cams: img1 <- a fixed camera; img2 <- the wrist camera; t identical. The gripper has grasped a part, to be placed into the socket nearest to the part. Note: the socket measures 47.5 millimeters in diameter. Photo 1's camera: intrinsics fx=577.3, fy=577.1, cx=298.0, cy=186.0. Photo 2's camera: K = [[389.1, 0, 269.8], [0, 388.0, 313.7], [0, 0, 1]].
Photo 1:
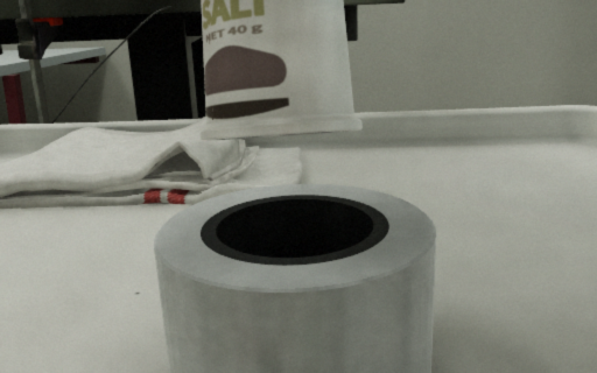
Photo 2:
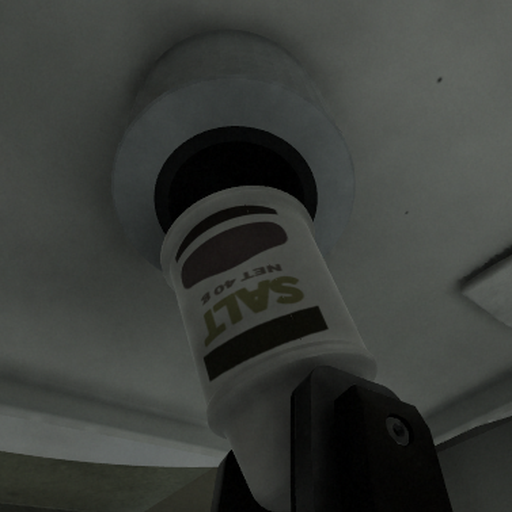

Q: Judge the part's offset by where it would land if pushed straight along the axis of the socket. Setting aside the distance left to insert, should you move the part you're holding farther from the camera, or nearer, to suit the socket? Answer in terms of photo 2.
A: Farther

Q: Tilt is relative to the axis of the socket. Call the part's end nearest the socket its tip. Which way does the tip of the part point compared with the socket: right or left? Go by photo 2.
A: Left

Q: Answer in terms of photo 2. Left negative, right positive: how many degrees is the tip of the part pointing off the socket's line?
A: -12°

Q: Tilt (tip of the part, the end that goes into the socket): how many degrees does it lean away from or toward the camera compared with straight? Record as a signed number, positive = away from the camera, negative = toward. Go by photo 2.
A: -6°

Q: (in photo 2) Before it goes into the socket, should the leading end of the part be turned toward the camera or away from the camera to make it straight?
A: away
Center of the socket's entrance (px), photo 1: (294, 224)
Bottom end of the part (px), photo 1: (281, 135)
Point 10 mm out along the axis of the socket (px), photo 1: (293, 193)
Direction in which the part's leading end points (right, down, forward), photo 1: [0.07, 0.99, 0.08]
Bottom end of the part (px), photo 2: (239, 251)
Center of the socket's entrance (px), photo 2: (237, 209)
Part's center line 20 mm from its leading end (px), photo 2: (258, 302)
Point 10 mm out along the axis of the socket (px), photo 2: (239, 225)
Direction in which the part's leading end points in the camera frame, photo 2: [-0.30, -0.77, 0.56]
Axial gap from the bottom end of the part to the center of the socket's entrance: 28.3 mm
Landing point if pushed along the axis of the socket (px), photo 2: (236, 200)
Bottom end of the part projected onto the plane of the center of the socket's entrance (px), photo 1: (286, 227)

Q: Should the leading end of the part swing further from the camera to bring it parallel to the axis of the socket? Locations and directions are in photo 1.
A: Yes

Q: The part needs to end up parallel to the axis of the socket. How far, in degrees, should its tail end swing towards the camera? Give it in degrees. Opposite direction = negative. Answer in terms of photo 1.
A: +13
